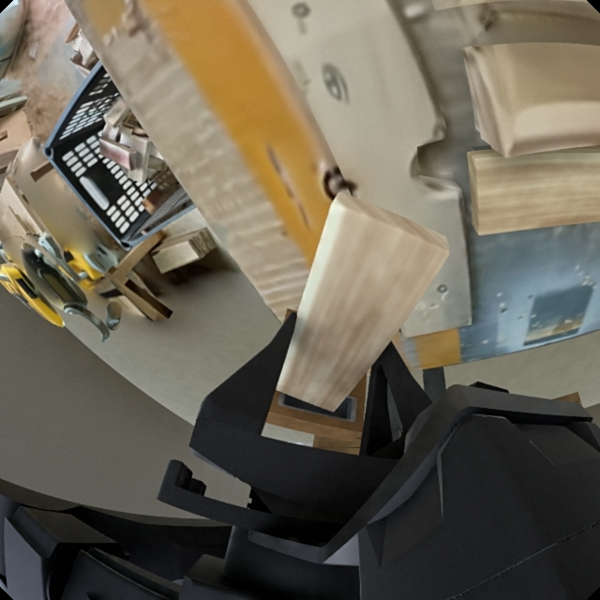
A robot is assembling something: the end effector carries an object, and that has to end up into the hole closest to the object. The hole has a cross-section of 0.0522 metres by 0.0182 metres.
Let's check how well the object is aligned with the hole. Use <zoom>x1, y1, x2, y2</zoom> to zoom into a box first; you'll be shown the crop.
<zoom>90, 190, 410, 510</zoom>
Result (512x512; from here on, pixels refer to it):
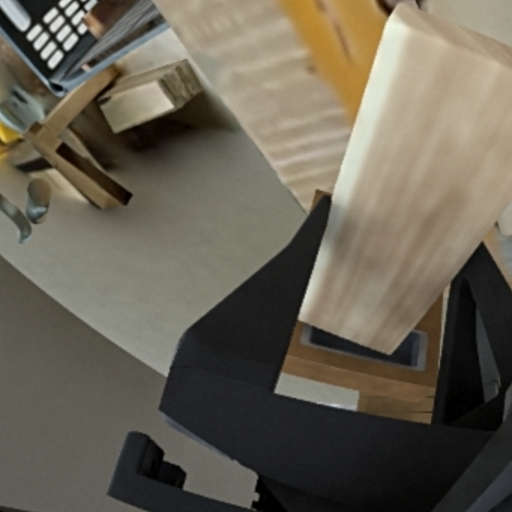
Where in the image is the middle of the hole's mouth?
[366, 338]
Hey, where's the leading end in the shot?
[346, 325]
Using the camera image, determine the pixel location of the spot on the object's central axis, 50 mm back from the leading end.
[376, 271]
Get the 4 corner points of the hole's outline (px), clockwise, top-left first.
[316, 308], [420, 333], [417, 367], [308, 342]
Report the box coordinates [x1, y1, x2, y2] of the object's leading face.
[293, 294, 397, 356]
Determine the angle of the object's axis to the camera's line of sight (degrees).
28°
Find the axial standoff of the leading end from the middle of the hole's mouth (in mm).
1.2 mm
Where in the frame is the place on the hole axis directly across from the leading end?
[367, 337]
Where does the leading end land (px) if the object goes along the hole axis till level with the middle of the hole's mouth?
[346, 326]
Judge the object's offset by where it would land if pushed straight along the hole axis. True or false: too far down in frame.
False
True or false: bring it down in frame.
True
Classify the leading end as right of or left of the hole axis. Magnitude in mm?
left, 9.9 mm
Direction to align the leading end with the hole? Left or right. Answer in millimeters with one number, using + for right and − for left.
9.9
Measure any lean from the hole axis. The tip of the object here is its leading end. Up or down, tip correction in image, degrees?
Up 2°
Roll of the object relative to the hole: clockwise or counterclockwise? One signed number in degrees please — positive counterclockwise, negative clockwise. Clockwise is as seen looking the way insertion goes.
-9
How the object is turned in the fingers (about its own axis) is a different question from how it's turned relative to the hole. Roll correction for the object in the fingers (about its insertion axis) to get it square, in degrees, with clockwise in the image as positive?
-9°
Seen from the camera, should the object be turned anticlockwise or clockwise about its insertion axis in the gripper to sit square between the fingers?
Anticlockwise
